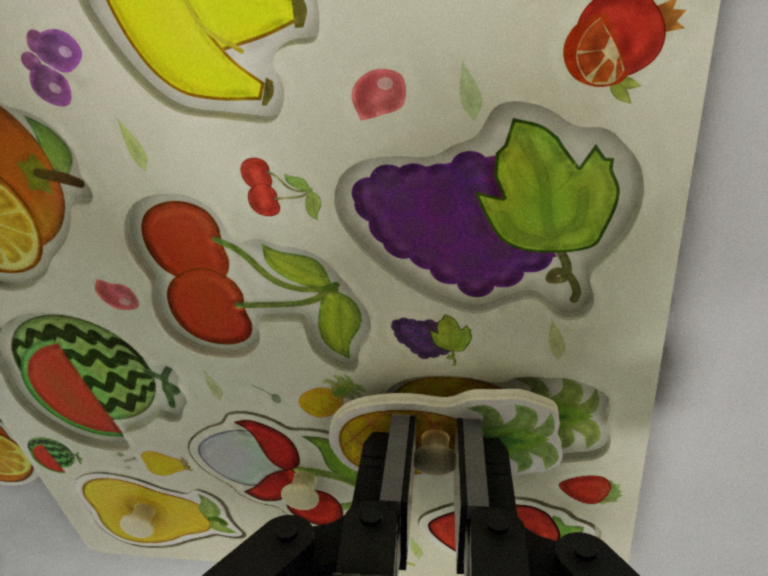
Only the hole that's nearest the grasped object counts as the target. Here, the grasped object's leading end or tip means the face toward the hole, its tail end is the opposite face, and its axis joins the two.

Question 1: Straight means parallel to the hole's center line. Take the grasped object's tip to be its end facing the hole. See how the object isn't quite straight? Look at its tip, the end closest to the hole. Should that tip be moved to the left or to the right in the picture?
Right
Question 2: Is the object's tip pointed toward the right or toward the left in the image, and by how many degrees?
Toward the left, 4°
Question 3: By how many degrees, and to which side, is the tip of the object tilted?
4° to the left
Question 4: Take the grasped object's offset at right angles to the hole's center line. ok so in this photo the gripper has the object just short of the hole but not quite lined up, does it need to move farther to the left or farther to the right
farther to the right
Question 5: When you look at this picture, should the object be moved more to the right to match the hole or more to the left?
right
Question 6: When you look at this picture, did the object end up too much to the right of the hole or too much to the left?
left
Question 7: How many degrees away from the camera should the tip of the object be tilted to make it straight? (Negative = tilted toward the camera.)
2°
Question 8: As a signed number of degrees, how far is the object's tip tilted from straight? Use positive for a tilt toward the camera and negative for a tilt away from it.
+2°
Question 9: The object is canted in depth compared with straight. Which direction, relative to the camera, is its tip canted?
Toward the camera
